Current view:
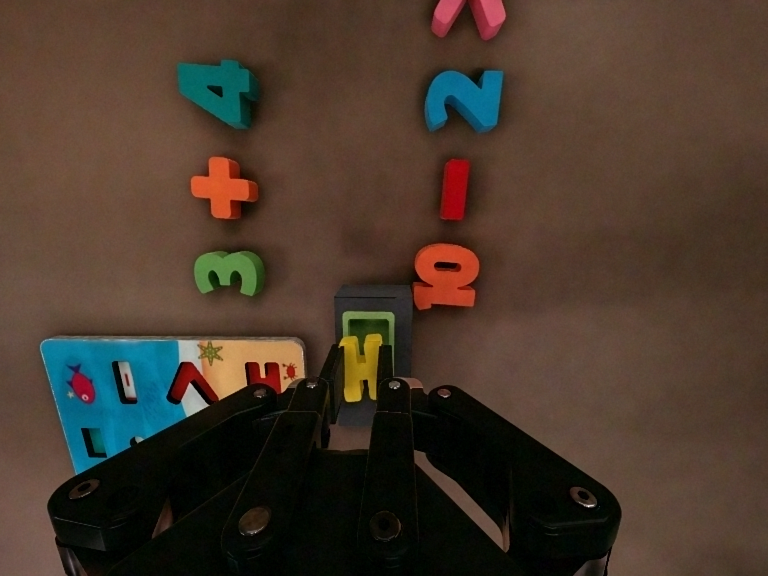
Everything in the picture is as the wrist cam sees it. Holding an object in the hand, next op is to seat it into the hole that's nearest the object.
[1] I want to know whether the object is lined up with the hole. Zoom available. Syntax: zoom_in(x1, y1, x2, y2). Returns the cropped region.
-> zoom_in(300, 250, 450, 400)
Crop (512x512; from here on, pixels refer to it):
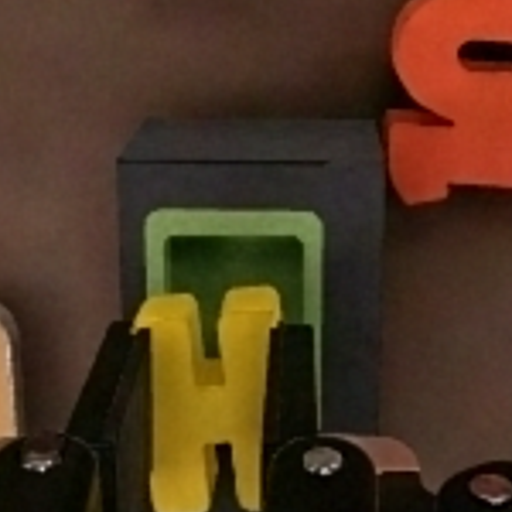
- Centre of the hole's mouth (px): (234, 328)
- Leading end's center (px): (220, 384)
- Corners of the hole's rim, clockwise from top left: (162, 233), (304, 235), (303, 419), (167, 417)
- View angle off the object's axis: 22 deg
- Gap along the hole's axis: 3.6 mm
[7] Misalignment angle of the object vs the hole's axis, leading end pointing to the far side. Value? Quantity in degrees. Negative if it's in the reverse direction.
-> 6
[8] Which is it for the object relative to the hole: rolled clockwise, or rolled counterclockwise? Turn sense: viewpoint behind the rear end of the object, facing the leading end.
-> Counterclockwise
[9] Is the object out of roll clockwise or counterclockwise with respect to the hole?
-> Counterclockwise
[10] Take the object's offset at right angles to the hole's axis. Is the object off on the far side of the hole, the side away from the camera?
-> Yes
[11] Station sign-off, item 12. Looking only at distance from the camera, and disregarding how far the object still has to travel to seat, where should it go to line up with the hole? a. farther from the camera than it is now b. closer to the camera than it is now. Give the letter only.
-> b
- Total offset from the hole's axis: 8.5 mm
